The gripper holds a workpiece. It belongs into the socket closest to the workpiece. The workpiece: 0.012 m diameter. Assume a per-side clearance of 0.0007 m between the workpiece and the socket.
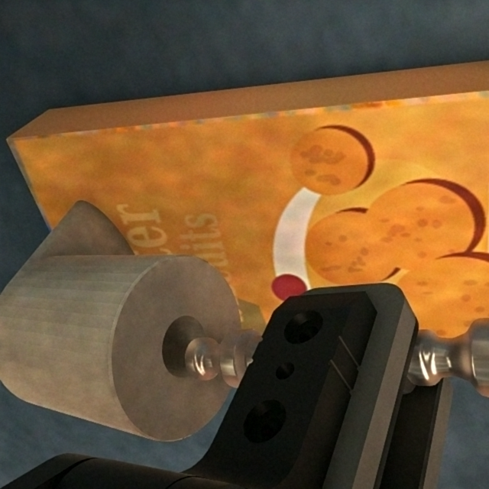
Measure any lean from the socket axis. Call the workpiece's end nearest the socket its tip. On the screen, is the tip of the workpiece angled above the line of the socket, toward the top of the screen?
No

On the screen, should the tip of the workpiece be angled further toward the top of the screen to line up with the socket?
Yes

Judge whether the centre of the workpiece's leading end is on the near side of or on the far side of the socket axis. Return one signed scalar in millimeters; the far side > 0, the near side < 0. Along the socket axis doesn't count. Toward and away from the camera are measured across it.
3.3

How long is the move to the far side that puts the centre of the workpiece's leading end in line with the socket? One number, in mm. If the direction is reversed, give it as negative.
-3.3
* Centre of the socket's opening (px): [184, 346]
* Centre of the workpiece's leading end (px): [195, 358]
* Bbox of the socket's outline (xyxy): [162, 315, 205, 377]
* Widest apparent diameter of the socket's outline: 63 px
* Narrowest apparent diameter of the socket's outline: 43 px
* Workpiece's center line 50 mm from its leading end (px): [414, 357]
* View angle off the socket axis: 46°

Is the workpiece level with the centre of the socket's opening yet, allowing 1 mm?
Yes
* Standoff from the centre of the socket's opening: 0.6 mm
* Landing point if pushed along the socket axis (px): [193, 358]
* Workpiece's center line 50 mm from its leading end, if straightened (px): [414, 392]
